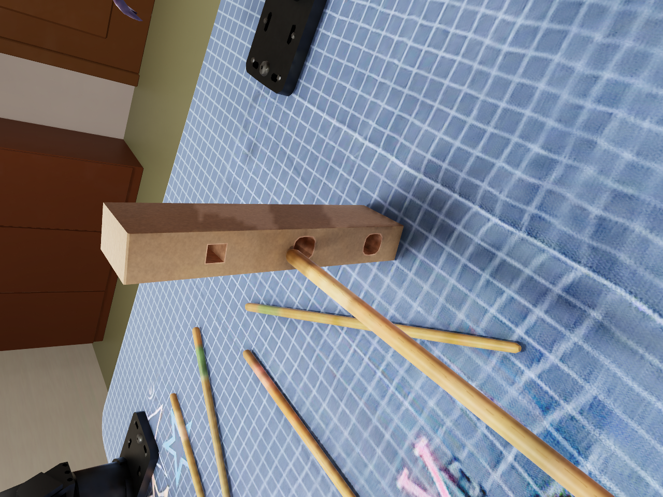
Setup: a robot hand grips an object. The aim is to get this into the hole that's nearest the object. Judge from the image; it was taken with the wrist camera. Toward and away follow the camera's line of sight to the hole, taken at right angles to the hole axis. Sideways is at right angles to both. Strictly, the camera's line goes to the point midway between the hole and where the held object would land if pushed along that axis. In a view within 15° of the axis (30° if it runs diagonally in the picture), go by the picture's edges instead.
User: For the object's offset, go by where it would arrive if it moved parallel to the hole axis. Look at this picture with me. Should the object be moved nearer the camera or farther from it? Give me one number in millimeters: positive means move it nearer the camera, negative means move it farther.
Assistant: -6.3 mm
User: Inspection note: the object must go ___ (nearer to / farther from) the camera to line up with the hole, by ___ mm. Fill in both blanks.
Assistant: Farther from, 6.3 mm
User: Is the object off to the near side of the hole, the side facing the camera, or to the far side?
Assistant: near
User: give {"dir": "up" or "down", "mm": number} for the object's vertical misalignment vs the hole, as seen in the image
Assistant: {"dir": "down", "mm": 6.3}
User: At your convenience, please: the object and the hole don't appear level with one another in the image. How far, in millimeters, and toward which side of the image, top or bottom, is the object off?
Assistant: Toward the bottom, 6.3 mm
